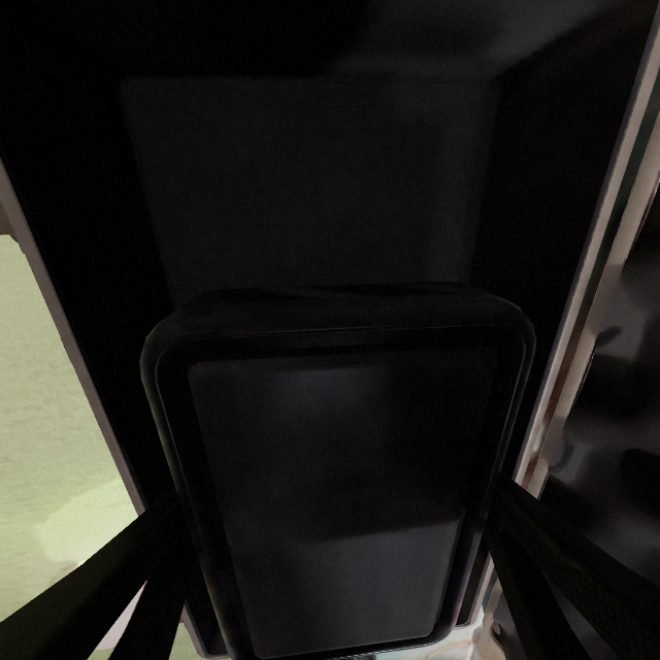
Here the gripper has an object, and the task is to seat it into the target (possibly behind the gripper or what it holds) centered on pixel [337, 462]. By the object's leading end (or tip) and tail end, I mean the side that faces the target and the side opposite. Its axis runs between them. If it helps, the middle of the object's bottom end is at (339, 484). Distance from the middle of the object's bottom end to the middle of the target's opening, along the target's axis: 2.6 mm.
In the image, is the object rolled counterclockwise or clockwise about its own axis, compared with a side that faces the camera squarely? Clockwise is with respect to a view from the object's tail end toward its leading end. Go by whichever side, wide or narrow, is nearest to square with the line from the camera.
clockwise

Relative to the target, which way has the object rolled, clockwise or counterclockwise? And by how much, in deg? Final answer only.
1° clockwise

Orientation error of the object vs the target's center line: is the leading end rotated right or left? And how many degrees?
1° left

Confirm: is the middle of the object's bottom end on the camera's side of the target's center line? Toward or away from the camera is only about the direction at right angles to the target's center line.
no

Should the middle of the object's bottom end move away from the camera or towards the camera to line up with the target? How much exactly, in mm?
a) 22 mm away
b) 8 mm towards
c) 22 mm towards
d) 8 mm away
b

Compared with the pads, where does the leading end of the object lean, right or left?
left
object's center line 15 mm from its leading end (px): (345, 527)
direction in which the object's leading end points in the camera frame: [-0.09, -0.37, 0.92]
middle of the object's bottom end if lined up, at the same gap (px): (338, 468)
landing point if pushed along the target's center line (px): (338, 477)
